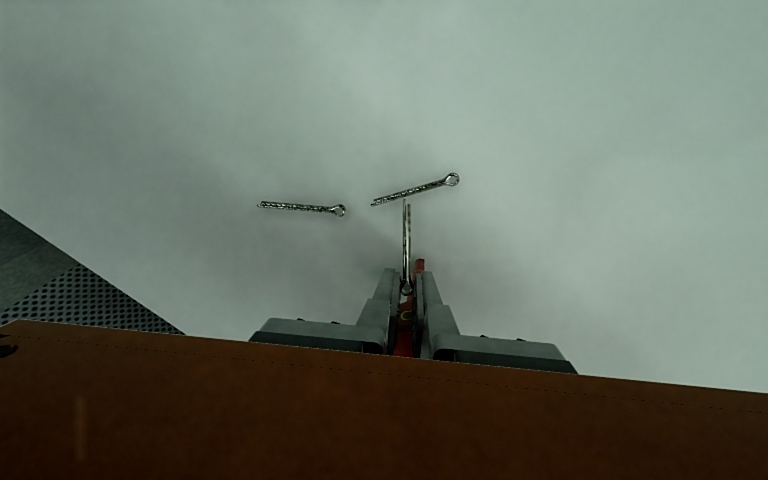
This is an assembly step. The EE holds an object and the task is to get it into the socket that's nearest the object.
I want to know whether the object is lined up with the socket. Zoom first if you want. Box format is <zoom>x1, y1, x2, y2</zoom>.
<zoom>330, 220, 460, 350</zoom>
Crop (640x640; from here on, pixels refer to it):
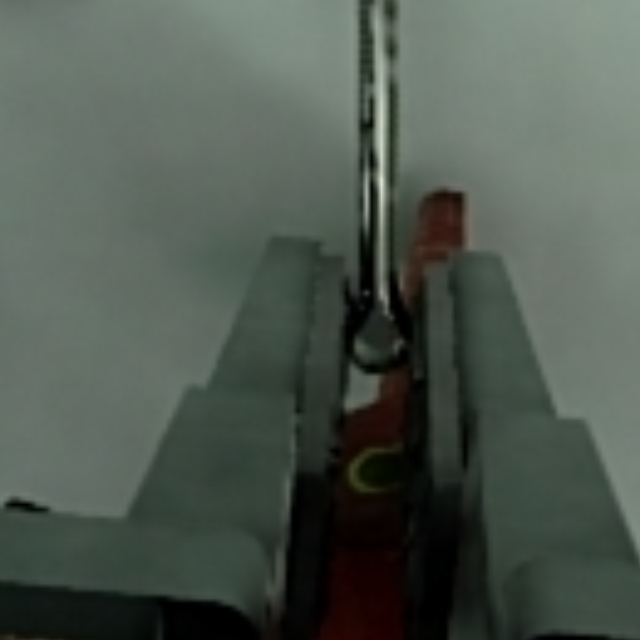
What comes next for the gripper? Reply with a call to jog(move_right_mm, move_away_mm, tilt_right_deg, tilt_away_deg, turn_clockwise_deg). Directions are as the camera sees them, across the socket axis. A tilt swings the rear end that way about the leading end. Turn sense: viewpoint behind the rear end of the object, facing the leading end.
jog(1.4, 2.0, -9, 1, 0)
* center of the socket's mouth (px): (412, 465)
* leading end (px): (378, 372)
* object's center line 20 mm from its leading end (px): (378, 146)
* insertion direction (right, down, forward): [0.18, 0.95, 0.26]
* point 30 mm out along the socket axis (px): (353, 141)
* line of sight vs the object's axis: 65 degrees
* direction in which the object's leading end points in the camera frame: [0.02, 0.96, 0.27]
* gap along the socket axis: 10 mm
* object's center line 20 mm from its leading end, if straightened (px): (338, 150)
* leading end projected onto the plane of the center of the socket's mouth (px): (398, 479)
